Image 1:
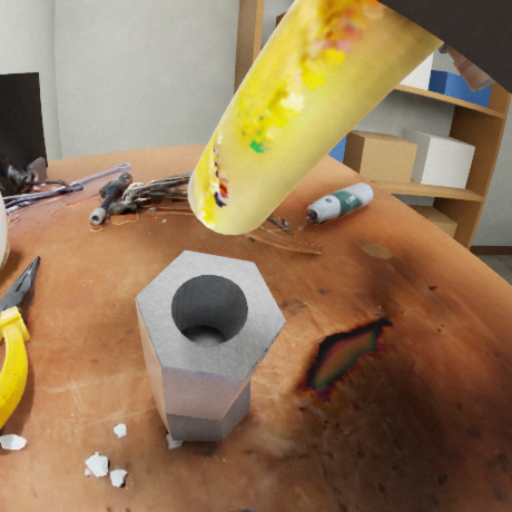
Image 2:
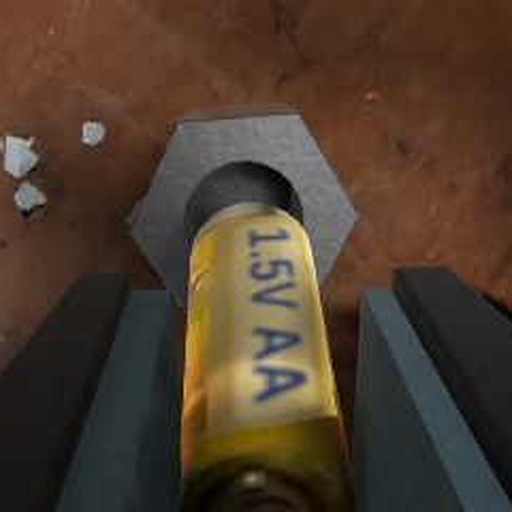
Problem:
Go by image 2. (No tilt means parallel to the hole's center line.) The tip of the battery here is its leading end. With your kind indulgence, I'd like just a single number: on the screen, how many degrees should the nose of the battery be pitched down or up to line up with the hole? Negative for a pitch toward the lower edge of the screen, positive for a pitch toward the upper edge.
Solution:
-15.6°
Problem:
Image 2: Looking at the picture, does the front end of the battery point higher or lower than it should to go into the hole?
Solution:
higher
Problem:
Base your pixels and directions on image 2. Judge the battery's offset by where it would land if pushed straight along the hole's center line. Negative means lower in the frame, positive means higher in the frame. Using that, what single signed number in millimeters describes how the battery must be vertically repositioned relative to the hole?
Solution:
-1.7 mm
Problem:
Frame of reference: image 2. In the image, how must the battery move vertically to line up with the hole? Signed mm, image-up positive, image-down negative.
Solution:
-1.7 mm
